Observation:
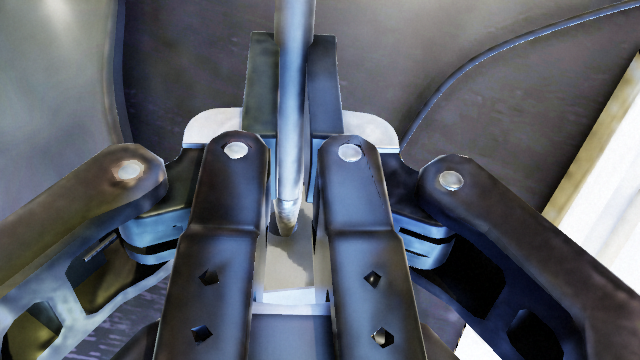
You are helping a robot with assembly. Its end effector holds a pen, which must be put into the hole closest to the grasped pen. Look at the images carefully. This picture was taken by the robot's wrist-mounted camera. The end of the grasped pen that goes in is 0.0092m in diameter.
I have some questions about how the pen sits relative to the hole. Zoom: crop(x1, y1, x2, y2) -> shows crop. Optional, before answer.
crop(240, 180, 350, 290)
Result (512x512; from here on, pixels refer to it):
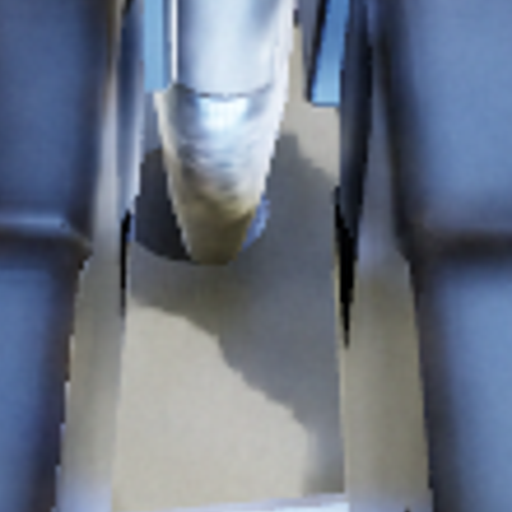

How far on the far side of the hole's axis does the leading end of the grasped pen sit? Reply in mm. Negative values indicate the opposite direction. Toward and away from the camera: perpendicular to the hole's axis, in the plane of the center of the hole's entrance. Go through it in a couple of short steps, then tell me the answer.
Leading end at [213, 244], hole at [191, 202]
Gap along the axis ≈ 0.5 mm
Pushed straight in, it lands at [213, 249]
Its miss has a component of 43.4 px towards the camera
Scale that way ≈ 10.81 px/mm
Offset = 43.4 / 10.81 = 4.0 mm
Answer: -4.0

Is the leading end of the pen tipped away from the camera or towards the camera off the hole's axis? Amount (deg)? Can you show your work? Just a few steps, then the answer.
Leading end at [213, 244]
20 mm back along its center line: [221, 61]
If it were straight, that would be at [244, 62]
The difference has a component of 2.5 px towards the camera
At about 11.17 px/mm, that's 2.5 / 11.17 = 0.2 mm
Its tail end leans asin(0.2 / 20) = 1° that way, so its leading end points away from the camera
Answer: away, 1 degree

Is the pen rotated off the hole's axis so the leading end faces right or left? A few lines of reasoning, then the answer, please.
Leading end at [213, 244]
20 mm back along its center line: [221, 61]
If it were straight, that would be at [244, 62]
The difference has a component of 23.6 px left
At about 15.02 px/mm, that's 23.6 / 15.02 = 1.6 mm
Its tail end leans asin(1.6 / 20) = 5° that way, so its leading end points right
Answer: right

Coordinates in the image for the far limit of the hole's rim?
[201, 144]

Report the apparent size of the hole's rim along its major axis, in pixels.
152 px

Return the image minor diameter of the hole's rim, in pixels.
118 px

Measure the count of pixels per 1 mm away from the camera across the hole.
10.7

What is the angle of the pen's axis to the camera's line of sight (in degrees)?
37 degrees

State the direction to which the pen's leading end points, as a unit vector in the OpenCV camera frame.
[-0.07, 0.68, 0.73]
